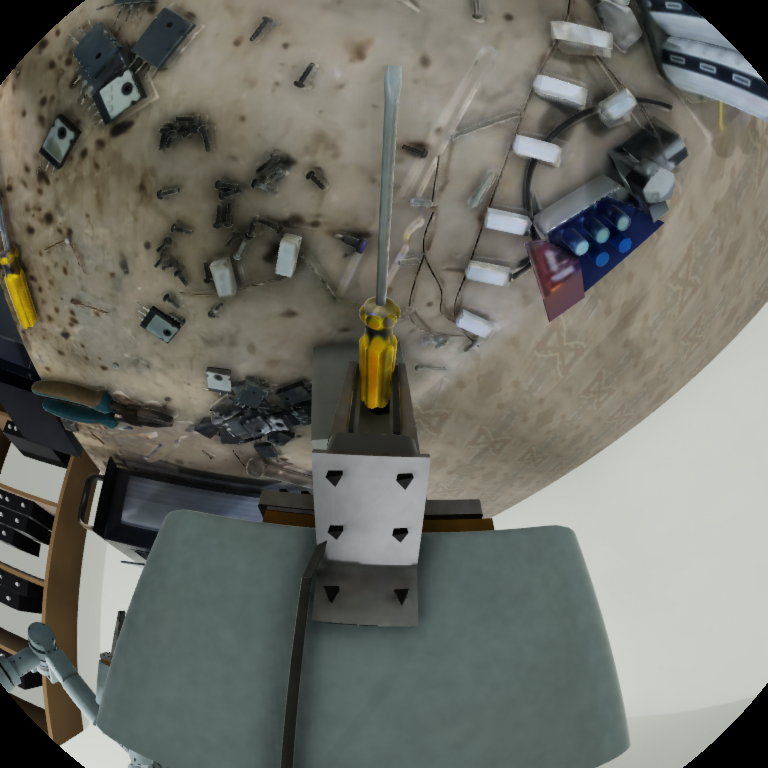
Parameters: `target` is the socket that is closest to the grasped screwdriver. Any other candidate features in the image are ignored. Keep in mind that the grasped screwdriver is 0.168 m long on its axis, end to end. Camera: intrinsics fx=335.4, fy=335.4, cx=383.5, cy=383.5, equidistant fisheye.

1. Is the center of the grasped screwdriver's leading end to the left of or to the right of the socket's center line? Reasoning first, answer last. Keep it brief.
Leading end at [375, 398], socket at [381, 400]
Gap along the axis ≈ 9.2 mm
Pushed straight in, it lands at [375, 407]
Its miss has a component of 6.2 px left
Scale that way ≈ 1.61 px/mm
Offset = 6.2 / 1.61 = 3.9 mm
Final answer: left
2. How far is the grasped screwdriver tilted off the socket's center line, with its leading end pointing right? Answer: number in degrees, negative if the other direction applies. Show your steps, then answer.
Leading end at [375, 398]
50 mm back along its center line: [378, 336]
If it were straight, that would be at [376, 337]
The difference has a component of 1.6 px right
At about 2.08 px/mm, that's 1.6 / 2.08 = 0.8 mm
Its tail end leans asin(0.8 / 50) = 1° that way, so its leading end points left
Final answer: -1
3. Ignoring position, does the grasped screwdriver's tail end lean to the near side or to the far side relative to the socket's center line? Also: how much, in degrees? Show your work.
Leading end at [375, 398]
50 mm back along its center line: [378, 336]
If it were straight, that would be at [376, 337]
The difference has a component of 1.2 px to the far side
At about 1.43 px/mm, that's 1.2 / 1.43 = 0.8 mm
Its tail end leans asin(0.8 / 50) = 1° that way, so its leading end points to the near side
Final answer: 1 deg to the far side
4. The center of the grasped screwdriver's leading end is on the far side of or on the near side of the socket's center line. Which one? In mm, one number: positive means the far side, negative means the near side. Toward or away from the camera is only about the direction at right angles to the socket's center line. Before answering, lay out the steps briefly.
Leading end at [375, 398], socket at [381, 400]
Gap along the axis ≈ 9.2 mm
Pushed straight in, it lands at [375, 407]
Its miss has a component of 7.5 px to the near side
Scale that way ≈ 1.32 px/mm
Offset = 7.5 / 1.32 = 5.7 mm
Final answer: -5.7
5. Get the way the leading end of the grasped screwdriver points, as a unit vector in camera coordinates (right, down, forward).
[-0.05, 0.63, 0.77]
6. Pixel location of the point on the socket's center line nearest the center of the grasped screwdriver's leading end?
[382, 391]
